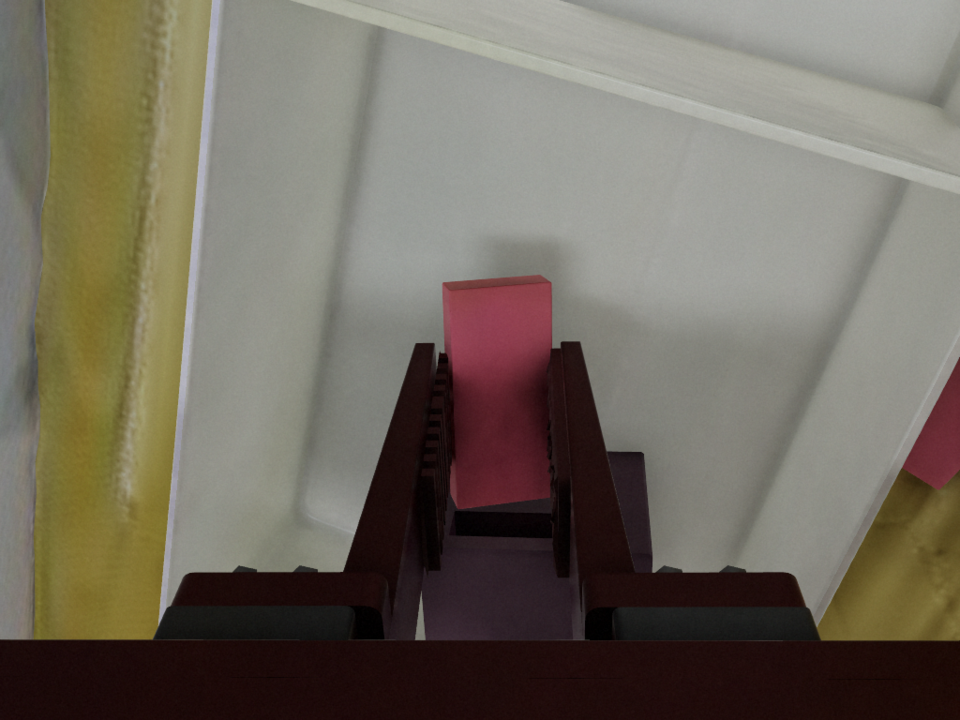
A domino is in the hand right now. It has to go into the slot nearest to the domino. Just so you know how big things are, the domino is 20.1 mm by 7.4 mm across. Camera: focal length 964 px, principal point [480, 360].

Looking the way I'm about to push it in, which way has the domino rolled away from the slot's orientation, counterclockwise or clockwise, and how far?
Counterclockwise, 20°.
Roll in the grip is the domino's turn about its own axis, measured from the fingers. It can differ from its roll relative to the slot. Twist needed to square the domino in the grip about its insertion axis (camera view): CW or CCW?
CW
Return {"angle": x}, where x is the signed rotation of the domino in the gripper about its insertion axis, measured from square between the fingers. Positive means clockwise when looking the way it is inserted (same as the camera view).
{"angle": -16}
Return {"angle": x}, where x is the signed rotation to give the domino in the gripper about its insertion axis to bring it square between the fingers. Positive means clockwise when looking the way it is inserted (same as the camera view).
{"angle": 16}
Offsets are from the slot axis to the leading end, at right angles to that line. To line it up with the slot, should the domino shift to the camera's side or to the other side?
the other side
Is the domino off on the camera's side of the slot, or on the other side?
the camera's side
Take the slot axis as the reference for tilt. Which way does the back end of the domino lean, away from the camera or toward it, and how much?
Away from the camera, 7 degrees.
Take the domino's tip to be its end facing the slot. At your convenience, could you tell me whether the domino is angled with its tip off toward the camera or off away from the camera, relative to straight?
Toward
